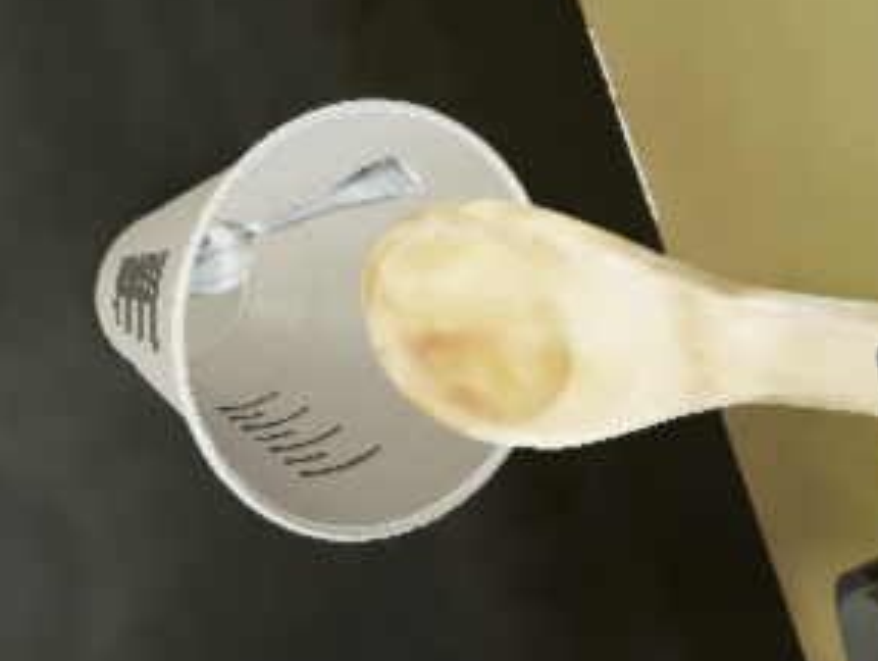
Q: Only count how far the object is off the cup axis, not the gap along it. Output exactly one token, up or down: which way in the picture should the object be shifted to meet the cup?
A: up

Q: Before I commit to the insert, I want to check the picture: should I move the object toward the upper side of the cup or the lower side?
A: Move it toward the upper side in the picture.

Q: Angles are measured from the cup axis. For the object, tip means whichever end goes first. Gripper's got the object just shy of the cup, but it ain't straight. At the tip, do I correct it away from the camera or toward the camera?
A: Away

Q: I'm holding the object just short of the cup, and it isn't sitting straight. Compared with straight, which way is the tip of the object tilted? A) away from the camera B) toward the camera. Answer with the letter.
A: B

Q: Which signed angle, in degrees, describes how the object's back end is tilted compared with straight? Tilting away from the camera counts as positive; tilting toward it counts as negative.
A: +8.3°

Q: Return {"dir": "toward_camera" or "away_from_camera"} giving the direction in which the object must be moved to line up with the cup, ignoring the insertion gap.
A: {"dir": "away_from_camera"}

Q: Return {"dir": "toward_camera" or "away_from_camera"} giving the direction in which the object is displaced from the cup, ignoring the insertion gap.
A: {"dir": "toward_camera"}
